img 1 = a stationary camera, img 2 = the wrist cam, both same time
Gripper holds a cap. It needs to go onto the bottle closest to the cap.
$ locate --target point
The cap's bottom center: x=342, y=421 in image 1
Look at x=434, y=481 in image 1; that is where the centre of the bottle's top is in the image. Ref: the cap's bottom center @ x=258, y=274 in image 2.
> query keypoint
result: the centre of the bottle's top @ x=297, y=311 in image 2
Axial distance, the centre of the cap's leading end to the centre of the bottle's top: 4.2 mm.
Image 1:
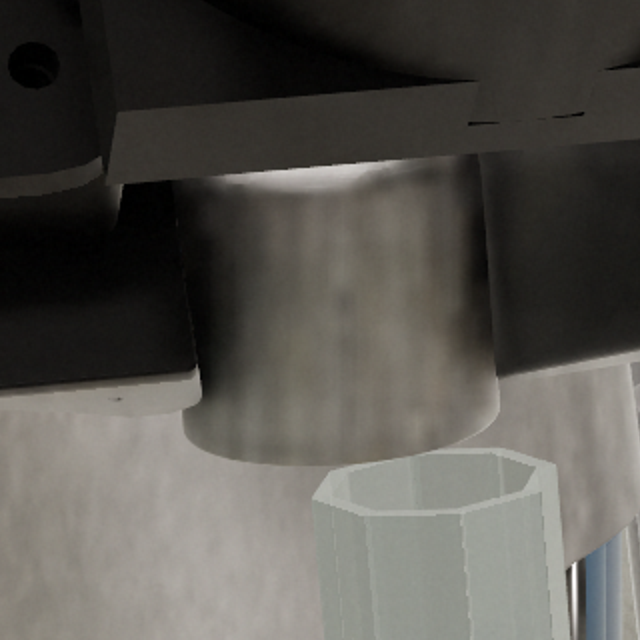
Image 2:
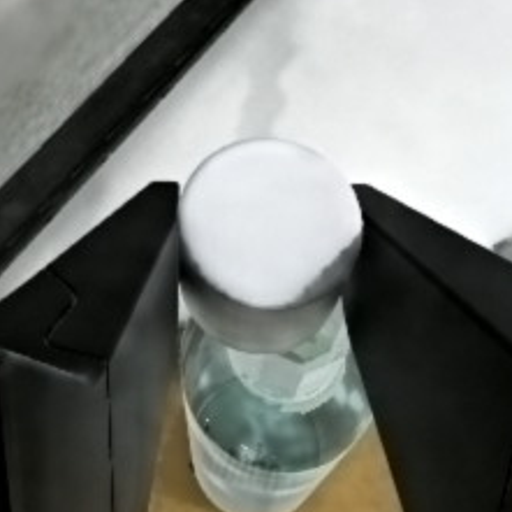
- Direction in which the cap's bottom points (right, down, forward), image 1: [0.05, 0.96, 0.29]
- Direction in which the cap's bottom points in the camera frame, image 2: [0.04, 0.50, 0.86]
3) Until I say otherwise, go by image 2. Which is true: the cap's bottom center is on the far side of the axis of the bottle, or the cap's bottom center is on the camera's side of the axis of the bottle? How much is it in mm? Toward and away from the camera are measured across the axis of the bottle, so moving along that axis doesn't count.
Far side, 2 mm
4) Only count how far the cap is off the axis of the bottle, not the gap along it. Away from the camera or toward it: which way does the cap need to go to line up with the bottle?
toward
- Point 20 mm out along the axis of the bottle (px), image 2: x=312, y=261
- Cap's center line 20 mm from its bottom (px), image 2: x=268, y=219
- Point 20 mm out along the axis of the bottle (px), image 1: x=411, y=213
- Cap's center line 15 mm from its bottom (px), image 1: x=327, y=221
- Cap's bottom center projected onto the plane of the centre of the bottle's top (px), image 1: x=347, y=476
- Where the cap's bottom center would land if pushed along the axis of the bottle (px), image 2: x=256, y=283
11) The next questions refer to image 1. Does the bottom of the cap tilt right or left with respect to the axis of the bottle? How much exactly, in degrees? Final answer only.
Left, 1°
